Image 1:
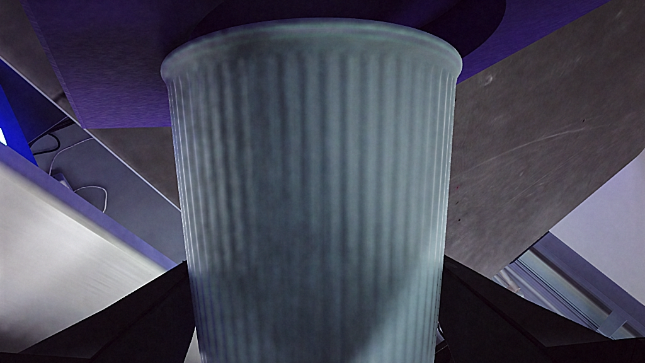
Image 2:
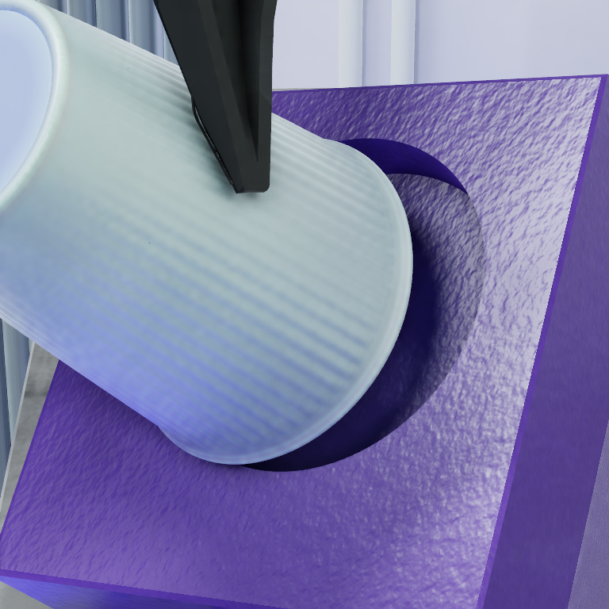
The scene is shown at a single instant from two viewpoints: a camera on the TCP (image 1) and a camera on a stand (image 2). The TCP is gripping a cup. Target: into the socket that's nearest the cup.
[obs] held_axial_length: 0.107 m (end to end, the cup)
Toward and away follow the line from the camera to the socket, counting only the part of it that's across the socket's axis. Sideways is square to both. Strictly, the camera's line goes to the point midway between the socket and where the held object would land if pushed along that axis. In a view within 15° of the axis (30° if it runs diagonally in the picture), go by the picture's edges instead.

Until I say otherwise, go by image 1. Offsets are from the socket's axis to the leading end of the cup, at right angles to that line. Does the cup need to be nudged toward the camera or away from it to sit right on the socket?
Away from it

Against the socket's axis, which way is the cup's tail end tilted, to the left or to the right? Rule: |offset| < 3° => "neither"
left

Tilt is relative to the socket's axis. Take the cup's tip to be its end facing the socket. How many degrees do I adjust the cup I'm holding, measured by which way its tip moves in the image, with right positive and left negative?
-6°

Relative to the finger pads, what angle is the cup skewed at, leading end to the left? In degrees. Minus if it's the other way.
0

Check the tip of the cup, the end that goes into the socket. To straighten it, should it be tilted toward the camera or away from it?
Away from it

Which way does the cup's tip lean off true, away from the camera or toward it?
Toward

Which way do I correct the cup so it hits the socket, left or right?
right

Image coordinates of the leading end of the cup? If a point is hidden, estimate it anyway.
[310, 75]

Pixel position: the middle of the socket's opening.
[342, 52]

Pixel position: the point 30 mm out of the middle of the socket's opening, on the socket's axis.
[356, 152]

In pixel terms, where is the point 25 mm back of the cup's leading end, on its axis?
[312, 161]

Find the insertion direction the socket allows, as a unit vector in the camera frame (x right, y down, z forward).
[-0.13, -0.99, 0.11]

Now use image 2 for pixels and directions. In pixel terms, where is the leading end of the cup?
[269, 299]

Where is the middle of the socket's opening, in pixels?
[317, 298]

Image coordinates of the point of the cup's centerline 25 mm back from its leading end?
[206, 262]

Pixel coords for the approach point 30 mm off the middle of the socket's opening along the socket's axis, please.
[255, 242]

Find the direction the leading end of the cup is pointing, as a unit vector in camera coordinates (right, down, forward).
[0.57, 0.35, 0.74]

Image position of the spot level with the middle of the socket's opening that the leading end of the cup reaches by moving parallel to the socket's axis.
[282, 310]

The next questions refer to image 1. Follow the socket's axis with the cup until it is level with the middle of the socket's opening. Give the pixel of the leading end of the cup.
[308, 55]

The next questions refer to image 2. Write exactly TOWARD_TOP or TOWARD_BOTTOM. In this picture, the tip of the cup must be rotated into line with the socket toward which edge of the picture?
TOWARD_BOTTOM
